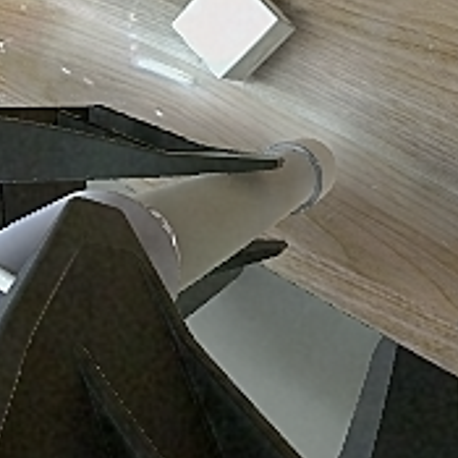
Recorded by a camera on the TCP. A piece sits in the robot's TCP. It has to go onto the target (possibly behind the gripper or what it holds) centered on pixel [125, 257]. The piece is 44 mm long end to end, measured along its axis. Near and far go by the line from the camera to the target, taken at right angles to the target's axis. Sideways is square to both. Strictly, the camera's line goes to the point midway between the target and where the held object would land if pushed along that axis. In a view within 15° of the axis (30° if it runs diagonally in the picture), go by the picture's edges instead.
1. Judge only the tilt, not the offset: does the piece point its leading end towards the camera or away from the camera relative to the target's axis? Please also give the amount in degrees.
Away, 1°
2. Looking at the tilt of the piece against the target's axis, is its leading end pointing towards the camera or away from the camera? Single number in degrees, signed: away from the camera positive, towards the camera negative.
+1
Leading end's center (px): (106, 264)
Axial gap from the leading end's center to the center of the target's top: 8 mm
